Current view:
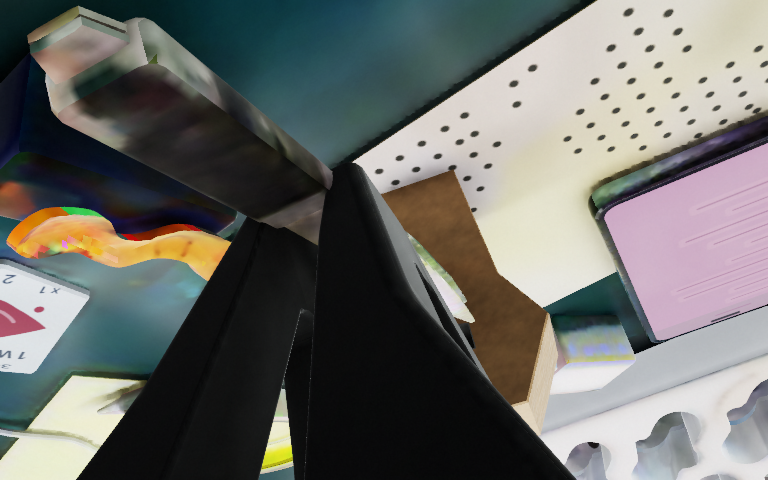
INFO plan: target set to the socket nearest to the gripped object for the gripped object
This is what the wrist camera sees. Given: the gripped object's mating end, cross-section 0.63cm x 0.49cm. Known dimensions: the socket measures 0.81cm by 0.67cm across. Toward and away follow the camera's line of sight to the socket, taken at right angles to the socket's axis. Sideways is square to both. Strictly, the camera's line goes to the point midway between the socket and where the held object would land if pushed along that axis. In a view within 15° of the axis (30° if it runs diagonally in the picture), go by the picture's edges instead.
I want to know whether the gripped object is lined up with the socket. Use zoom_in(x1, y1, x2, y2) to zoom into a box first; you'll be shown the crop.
zoom_in(380, 230, 550, 400)
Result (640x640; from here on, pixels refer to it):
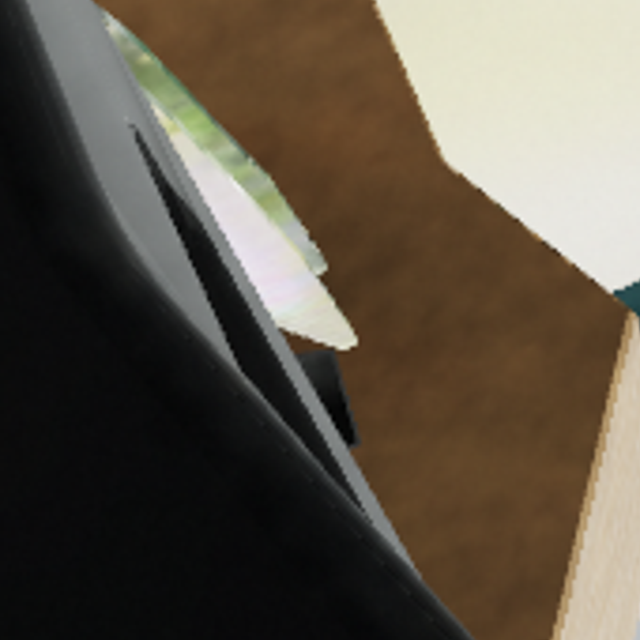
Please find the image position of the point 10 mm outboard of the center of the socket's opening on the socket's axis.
(269, 357)
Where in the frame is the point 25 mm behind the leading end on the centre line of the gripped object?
(252, 249)
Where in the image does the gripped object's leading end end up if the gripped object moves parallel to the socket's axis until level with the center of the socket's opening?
(356, 355)
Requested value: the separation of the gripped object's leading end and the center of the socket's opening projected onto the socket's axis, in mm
9 mm
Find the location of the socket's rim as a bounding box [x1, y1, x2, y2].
[241, 354, 356, 468]
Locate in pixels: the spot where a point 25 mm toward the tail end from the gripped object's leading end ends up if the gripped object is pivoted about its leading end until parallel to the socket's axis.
(256, 138)
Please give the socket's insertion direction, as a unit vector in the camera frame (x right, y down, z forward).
[0.29, 0.49, 0.83]
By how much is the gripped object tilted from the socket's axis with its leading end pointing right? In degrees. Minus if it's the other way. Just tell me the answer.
7
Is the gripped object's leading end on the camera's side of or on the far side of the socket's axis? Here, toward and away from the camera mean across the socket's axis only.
Far side
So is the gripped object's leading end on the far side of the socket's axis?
Yes
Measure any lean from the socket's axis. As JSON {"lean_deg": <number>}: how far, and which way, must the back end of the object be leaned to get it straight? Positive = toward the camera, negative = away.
{"lean_deg": -14}
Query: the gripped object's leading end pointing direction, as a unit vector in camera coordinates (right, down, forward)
[0.30, 0.23, 0.93]
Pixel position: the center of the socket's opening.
(298, 411)
